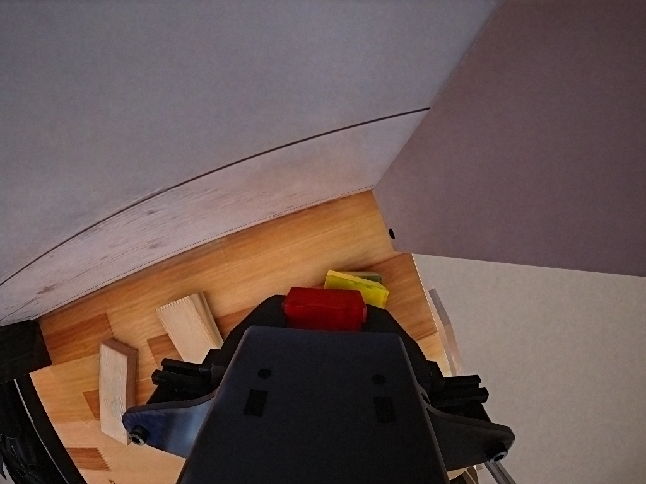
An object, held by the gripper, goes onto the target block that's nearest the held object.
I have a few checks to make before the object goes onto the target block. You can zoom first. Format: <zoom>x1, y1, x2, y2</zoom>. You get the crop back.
<zoom>210, 200, 410, 400</zoom>
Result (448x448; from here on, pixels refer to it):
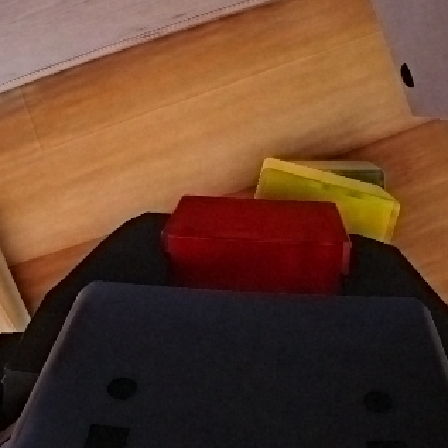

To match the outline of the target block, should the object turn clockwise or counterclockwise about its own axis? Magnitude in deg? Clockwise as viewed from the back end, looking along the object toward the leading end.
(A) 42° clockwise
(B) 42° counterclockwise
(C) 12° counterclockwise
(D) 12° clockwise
D

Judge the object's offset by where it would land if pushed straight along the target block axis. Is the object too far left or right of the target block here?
left

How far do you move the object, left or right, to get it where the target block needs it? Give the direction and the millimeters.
11.7 mm right

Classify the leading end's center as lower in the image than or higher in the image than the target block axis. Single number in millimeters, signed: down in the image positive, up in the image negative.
1.9

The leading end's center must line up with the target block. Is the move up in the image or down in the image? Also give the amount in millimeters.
up, 1.9 mm

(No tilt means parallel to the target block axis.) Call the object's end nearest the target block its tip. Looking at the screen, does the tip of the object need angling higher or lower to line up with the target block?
Lower

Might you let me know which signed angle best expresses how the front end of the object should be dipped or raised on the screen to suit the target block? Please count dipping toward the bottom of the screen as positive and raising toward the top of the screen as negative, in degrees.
+5°

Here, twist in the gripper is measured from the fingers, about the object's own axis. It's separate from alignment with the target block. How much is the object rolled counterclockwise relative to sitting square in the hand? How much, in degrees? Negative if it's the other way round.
0

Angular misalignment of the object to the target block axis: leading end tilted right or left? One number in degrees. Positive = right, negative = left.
-1

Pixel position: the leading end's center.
[255, 267]

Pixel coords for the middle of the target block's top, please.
[314, 254]

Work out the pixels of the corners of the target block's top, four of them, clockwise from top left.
[263, 166], [403, 202], [362, 336], [226, 302]

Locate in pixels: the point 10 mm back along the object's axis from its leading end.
[254, 284]

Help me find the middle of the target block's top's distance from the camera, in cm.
14.1 cm

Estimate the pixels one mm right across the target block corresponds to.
5.0

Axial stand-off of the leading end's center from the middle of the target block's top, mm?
Hard to tell from nearly end-on: roughly 0 to 14 mm. A side view would settle it.

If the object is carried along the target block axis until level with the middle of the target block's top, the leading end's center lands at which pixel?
[256, 263]

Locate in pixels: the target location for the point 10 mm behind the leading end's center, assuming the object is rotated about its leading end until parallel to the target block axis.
[253, 280]

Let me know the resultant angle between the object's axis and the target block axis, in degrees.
5°
